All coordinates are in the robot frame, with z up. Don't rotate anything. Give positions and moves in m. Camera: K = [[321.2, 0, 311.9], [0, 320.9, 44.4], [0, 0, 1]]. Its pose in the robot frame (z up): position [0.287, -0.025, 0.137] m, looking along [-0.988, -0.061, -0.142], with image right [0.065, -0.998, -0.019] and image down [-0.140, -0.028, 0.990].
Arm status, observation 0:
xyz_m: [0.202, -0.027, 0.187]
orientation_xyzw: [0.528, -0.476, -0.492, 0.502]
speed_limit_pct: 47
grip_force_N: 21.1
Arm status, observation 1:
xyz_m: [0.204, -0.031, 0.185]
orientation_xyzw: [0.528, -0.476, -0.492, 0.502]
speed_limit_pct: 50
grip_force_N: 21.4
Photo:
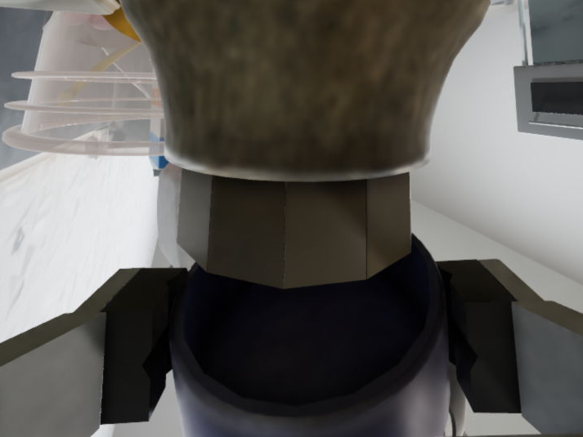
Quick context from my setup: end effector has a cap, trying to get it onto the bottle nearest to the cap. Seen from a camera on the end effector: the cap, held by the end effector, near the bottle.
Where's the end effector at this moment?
[0.204, -0.031, 0.185]
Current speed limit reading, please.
50%
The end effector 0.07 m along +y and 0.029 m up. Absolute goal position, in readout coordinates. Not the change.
[0.204, 0.039, 0.214]
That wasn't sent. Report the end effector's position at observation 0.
[0.202, -0.027, 0.187]
